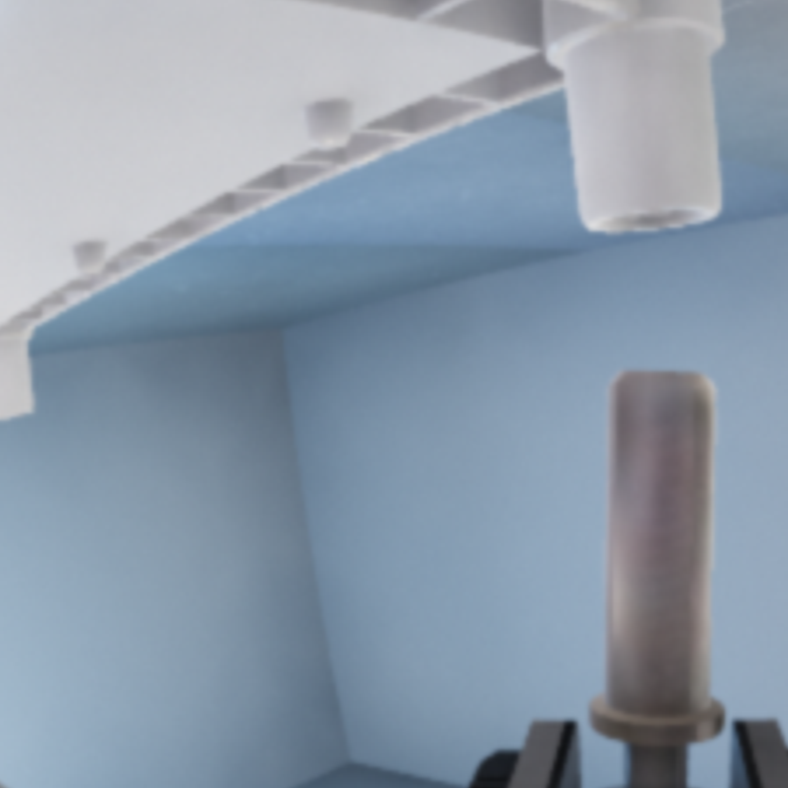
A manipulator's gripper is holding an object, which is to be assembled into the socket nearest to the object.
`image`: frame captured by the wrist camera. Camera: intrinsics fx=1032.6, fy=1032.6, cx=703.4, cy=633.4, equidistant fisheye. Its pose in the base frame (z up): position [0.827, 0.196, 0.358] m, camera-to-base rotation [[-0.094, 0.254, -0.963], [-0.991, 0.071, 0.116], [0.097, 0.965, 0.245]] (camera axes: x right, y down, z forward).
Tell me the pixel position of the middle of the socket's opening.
(652, 220)
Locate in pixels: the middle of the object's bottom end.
(662, 372)
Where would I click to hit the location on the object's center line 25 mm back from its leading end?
(656, 554)
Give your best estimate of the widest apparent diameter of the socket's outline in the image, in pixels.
108 px
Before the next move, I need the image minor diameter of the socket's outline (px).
16 px
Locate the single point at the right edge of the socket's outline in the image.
(705, 214)
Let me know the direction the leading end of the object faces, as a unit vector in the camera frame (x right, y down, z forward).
[0.04, -0.97, -0.23]
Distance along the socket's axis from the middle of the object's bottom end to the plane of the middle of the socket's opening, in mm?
22.2 mm
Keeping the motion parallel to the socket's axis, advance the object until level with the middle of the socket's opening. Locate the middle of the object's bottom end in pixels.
(646, 211)
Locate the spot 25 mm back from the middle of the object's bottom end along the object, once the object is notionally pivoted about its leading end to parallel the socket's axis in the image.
(680, 553)
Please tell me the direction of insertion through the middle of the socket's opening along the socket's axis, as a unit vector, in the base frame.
[0.00, 0.00, -1.00]
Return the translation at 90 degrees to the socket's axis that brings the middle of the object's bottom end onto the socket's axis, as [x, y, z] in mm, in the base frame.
[-8.2, 0.4, 0.0]
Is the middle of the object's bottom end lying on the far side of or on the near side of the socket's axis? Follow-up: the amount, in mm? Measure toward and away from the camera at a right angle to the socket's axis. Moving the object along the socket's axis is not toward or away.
Hard to tell from this view: probably between 20.0 mm to the near side and 6.0 mm to the near side. A closer look or another angle would help.
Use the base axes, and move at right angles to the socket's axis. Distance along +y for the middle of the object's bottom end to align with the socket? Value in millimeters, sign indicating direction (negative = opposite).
0.4
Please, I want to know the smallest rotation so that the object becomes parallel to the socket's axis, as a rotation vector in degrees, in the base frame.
[8, -2, 0]
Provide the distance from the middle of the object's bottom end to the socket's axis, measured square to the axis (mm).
8.2 mm
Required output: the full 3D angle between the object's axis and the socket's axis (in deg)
8°
